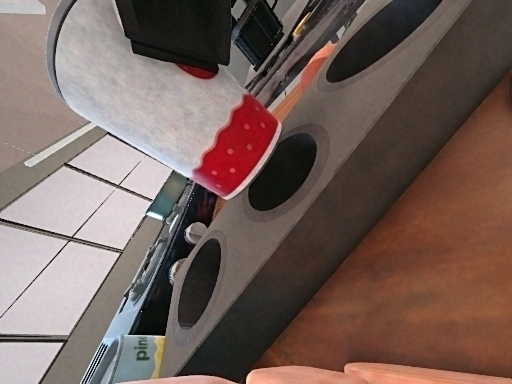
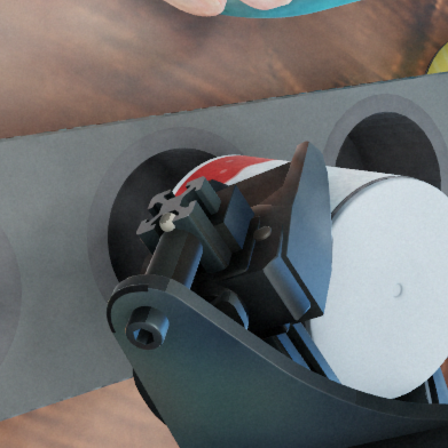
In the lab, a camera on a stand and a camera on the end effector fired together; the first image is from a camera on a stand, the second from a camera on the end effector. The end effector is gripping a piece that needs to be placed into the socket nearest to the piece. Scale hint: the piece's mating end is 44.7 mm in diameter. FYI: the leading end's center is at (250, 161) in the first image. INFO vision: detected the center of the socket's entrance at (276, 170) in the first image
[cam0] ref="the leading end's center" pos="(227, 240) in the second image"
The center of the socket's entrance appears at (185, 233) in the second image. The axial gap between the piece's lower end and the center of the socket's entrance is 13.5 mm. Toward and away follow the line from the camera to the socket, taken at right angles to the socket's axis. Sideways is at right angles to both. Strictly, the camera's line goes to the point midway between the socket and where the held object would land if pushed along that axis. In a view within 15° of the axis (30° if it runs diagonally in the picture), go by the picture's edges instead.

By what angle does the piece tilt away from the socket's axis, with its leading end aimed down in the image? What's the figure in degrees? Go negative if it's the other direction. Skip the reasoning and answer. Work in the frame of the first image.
0

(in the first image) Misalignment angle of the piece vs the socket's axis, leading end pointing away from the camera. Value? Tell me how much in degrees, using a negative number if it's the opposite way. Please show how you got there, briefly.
Leading end at (250, 161)
50 mm back along its center line: (145, 82)
If it were straight, that would be at (138, 79)
The difference has a component of 6.5 px away from the camera
At about 1.18 px/mm, that's 6.5 / 1.18 = 5.5 mm
Its back end leans asin(5.5 / 50) = 6° that way, so its leading end points toward the camera
So: -6

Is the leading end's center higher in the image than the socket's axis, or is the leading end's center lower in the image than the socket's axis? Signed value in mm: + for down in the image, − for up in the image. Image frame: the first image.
+4.2

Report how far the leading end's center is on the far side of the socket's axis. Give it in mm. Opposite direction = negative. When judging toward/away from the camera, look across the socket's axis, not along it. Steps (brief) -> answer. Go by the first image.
The first image: leading end at (250, 161), socket at (276, 170)
The second image: leading end at (227, 240), socket at (185, 233)
Let g be the gap along the axis, d the offset away from the first image's camera, and s the offset downward in the first image
s ≈ 4.2 mm
In the first image it looks 12.5 mm out along the axis: 0.87 g + 0.49 d - 0.01 s = 12.5
In the second image it looks 0.6 mm across the axis (down is positive): 0.97 d - 0.24 s = 0.6
Solving: g = 13.5 mm, d = 1.7 mm
So: +1.7
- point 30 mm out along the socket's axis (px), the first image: (228, 133)
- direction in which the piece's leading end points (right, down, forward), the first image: [0.77, 0.52, 0.37]
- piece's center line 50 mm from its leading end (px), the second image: (362, 280)
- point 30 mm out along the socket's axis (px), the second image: (250, 240)
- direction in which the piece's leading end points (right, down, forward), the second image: [-0.53, -0.10, 0.85]
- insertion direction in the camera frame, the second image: [-0.52, 0.01, 0.85]
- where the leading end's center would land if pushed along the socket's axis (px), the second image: (199, 237)
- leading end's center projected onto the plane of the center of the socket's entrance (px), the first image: (270, 176)

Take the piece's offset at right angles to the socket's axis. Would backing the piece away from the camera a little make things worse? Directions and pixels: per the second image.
Yes

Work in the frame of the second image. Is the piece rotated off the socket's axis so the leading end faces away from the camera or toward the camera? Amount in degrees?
toward, 1°

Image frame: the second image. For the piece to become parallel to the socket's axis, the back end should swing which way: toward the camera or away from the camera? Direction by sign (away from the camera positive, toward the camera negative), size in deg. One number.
-1
